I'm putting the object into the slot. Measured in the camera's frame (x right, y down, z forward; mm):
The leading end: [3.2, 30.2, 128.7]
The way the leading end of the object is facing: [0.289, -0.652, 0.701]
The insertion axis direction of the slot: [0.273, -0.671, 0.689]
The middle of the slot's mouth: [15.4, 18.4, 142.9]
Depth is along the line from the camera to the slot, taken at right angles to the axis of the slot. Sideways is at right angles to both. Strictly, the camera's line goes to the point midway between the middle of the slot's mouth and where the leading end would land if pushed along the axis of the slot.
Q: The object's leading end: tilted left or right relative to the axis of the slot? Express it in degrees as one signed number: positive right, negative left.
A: 1
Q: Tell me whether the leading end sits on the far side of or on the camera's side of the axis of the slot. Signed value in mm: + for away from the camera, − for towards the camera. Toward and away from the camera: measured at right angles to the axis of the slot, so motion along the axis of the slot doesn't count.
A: -0.6
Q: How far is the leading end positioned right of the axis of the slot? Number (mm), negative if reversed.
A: -6.8
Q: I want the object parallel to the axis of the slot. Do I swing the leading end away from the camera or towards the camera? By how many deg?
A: 1° towards
